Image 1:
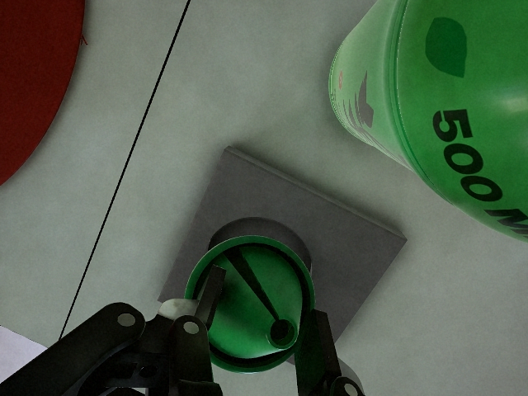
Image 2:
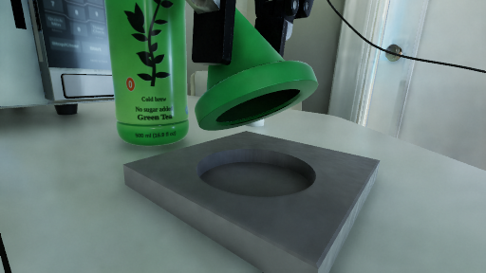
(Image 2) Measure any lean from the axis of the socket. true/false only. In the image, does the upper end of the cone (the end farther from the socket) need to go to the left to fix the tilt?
false
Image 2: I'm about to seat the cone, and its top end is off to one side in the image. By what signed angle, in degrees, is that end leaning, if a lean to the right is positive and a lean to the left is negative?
-22°
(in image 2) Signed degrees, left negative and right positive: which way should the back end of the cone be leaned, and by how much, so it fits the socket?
+22°
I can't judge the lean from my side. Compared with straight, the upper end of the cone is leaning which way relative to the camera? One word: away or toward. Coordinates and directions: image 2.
away
